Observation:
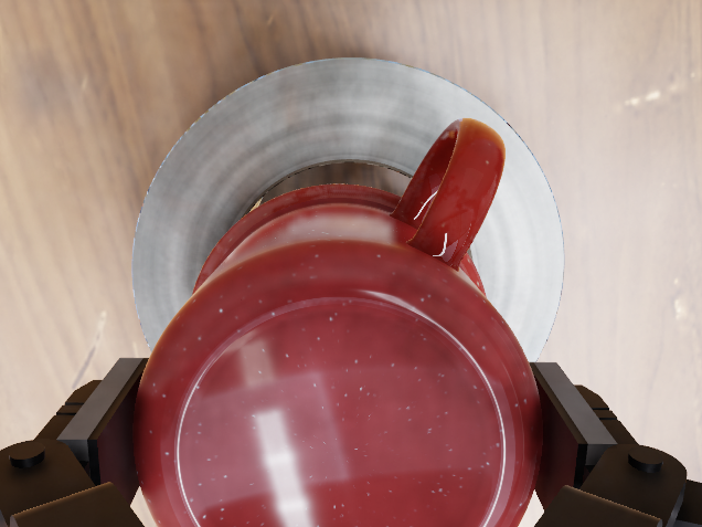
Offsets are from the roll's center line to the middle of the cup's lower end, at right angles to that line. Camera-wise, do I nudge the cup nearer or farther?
nearer

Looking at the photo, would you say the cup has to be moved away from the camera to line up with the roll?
No

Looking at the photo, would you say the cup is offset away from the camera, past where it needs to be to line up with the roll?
Yes

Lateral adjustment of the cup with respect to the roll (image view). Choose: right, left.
Right

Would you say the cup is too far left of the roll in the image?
Yes

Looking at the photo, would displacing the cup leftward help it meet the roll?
No

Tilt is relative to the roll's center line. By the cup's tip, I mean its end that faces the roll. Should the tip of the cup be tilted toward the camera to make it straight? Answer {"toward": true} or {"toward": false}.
{"toward": true}
